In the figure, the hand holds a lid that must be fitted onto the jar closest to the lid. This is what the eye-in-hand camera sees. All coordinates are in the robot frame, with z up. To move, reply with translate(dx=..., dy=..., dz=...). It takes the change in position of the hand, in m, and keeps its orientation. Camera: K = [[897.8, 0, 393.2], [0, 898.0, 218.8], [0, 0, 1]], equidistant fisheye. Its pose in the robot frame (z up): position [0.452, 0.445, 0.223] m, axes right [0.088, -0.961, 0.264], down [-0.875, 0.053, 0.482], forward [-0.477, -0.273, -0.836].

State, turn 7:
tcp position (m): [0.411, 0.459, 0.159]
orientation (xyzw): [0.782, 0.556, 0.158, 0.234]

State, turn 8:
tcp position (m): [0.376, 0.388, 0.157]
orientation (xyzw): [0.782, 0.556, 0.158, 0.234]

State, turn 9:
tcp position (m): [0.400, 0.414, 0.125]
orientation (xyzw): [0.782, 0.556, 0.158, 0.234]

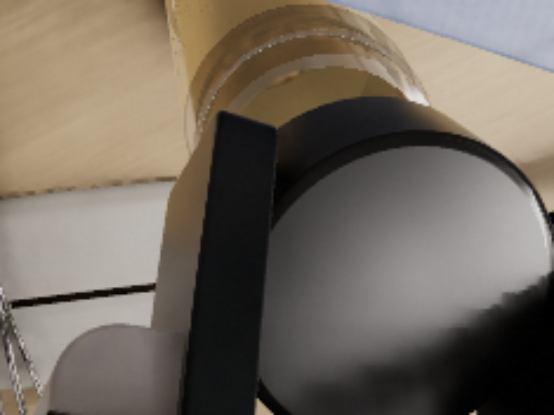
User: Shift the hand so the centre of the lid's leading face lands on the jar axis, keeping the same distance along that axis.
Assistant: translate(dx=0.002, dy=0.001, dz=0.000)

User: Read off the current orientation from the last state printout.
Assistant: [0.782, 0.556, 0.158, 0.234]
